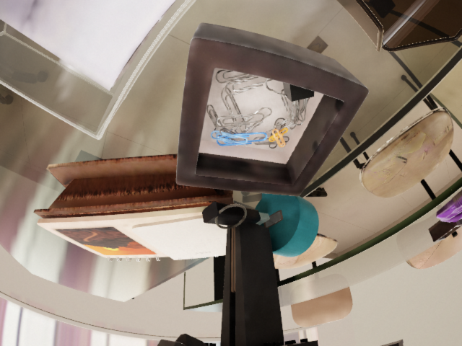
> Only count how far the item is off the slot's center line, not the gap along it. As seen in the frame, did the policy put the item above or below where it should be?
Below
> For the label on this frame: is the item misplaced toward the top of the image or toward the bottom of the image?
Bottom
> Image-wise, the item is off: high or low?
Low
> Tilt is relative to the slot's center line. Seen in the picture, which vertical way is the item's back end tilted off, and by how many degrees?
Down, 9°
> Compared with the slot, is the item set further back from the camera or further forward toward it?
Further back
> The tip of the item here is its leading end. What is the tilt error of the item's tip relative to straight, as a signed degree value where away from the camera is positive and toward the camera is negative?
+9°
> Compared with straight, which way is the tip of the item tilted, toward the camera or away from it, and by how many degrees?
Away from the camera, 9°
